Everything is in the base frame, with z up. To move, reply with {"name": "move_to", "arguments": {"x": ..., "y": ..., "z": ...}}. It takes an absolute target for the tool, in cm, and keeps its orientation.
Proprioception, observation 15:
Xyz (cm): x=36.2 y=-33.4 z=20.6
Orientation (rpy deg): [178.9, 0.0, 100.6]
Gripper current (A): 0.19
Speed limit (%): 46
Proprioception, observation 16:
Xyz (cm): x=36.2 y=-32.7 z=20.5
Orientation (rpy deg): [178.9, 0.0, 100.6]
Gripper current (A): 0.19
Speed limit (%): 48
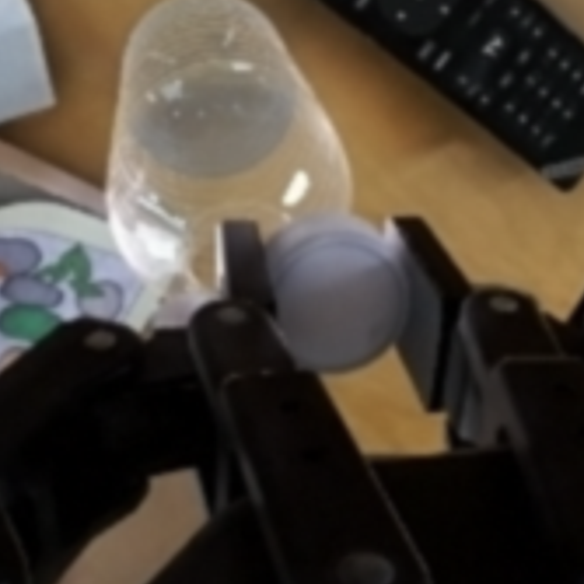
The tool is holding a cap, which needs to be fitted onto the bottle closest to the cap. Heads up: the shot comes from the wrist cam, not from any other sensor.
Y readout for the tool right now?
-32.7

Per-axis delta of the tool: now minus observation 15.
x=0.0 y=0.7 z=-0.1

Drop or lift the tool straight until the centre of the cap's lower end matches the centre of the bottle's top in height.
{"name": "move_to", "arguments": {"x": 36.2, "y": -32.7, "z": 17.7}}

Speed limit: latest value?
48%
